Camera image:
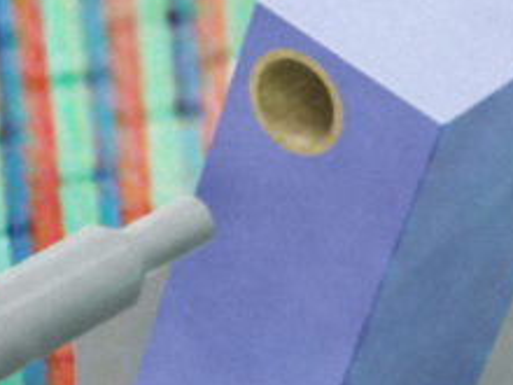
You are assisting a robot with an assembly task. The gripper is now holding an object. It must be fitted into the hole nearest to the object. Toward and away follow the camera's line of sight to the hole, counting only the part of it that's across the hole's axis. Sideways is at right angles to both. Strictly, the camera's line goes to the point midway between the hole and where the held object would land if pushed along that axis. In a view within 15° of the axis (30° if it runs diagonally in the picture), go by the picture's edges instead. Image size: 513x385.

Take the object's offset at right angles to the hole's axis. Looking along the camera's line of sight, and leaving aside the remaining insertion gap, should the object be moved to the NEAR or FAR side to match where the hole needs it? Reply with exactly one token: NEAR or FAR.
FAR
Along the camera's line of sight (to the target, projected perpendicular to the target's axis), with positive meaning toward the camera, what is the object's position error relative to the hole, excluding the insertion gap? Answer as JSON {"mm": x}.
{"mm": 8}
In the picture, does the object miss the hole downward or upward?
It misses downward in the picture.
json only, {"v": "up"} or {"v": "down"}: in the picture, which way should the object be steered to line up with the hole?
{"v": "up"}
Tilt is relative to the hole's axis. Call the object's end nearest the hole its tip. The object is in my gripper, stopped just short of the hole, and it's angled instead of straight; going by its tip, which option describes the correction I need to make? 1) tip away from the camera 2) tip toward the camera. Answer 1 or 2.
1
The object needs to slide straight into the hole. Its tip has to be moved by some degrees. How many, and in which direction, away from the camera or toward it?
9 degrees, away from the camera.
